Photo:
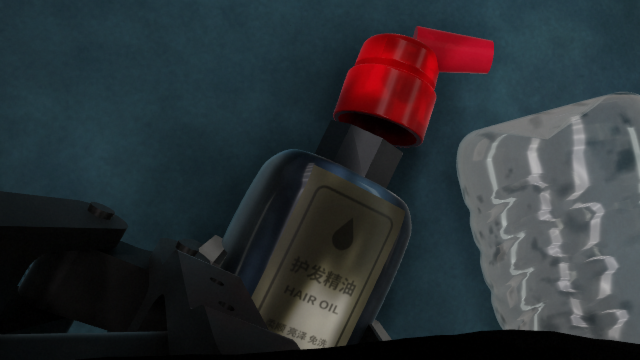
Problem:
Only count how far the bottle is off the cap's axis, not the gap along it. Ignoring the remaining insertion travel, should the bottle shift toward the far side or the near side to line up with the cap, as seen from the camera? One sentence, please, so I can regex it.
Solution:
It should shift toward the far side.
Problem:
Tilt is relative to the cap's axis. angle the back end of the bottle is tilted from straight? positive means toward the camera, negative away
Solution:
-4°
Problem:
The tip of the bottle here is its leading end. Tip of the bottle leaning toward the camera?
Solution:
Yes
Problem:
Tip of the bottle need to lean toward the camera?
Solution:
No
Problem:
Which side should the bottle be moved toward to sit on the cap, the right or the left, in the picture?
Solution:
right
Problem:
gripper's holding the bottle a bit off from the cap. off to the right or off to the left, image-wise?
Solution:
to the left
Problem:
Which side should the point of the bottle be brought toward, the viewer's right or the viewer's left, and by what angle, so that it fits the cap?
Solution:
The viewer's left, 7°
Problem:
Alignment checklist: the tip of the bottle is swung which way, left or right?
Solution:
right
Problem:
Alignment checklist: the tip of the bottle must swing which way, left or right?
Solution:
left
